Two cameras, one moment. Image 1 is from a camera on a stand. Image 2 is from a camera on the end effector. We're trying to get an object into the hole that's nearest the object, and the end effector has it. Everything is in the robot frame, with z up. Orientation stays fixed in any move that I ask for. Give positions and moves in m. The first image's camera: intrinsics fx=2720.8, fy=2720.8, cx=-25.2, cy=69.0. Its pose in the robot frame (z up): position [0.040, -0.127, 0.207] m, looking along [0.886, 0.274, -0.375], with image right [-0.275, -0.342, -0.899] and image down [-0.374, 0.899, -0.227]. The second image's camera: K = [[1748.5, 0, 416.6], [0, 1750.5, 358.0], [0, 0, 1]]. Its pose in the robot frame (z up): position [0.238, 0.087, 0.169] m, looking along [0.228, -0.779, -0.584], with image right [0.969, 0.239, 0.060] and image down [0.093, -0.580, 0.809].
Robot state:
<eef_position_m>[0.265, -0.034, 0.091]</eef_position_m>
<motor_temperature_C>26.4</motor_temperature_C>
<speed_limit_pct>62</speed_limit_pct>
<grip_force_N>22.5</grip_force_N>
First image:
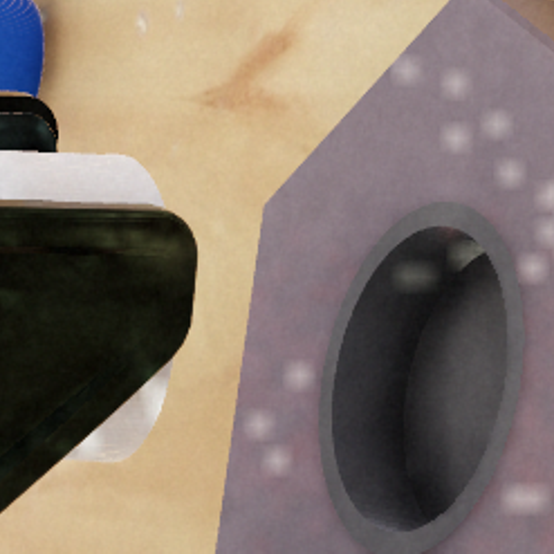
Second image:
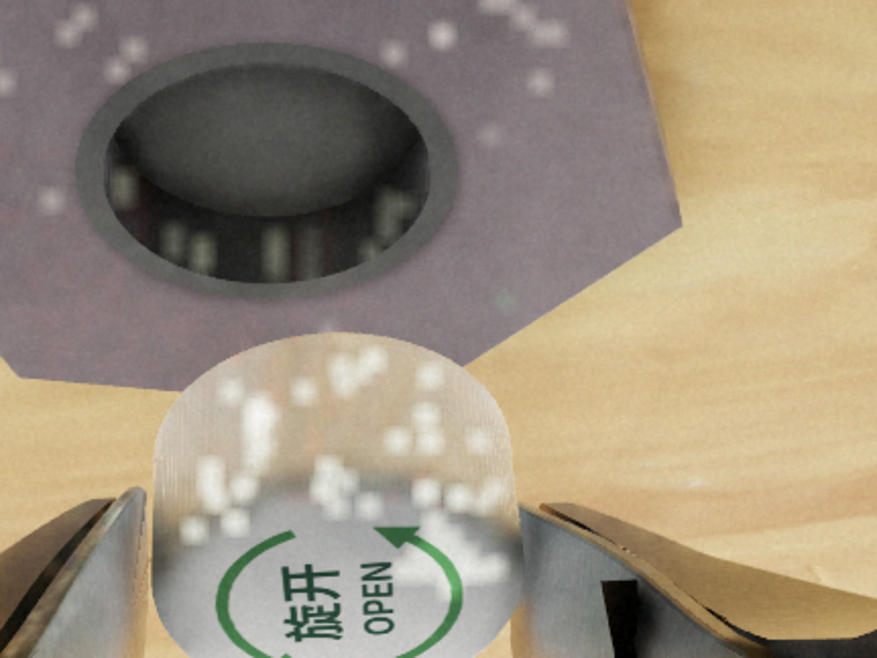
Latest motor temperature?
26.4 C

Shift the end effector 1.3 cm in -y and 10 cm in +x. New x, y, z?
[0.365, -0.047, 0.091]
